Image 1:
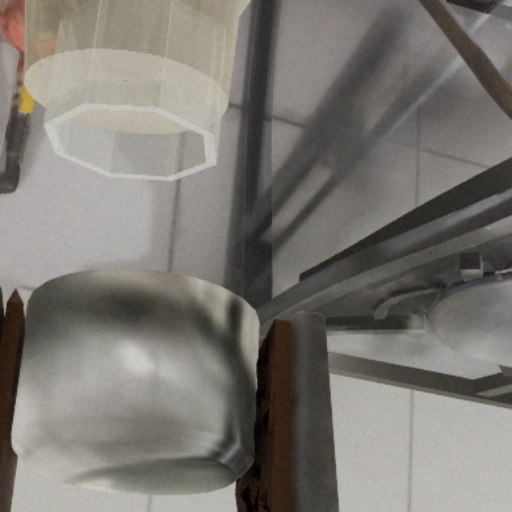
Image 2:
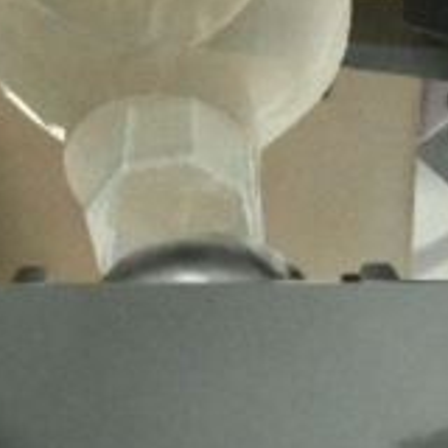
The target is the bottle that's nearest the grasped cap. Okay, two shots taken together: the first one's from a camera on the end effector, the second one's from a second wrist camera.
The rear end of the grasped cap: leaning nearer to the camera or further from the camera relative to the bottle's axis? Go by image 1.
Nearer

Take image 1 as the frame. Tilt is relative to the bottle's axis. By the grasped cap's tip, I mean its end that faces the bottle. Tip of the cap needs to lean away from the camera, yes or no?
No

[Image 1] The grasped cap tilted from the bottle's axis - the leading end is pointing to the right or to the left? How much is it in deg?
Left, 1°

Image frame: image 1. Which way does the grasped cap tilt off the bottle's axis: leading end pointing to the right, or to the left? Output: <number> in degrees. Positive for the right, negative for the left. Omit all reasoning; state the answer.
-1

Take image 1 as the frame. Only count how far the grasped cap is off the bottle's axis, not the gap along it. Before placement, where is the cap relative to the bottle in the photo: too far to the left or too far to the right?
It's too far to the right.
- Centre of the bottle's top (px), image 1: (132, 145)
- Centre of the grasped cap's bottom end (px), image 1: (142, 317)
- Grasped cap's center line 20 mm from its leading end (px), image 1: (128, 470)
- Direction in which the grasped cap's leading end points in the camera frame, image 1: [0.09, -0.90, 0.42]
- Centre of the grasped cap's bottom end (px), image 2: (205, 350)
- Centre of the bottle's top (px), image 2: (174, 232)
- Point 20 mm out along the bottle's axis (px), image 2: (171, 327)
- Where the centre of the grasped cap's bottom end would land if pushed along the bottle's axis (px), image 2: (204, 231)
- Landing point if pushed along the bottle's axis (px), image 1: (161, 148)

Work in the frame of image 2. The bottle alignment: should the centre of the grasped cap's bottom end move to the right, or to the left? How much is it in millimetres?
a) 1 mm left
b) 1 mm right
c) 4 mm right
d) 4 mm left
d
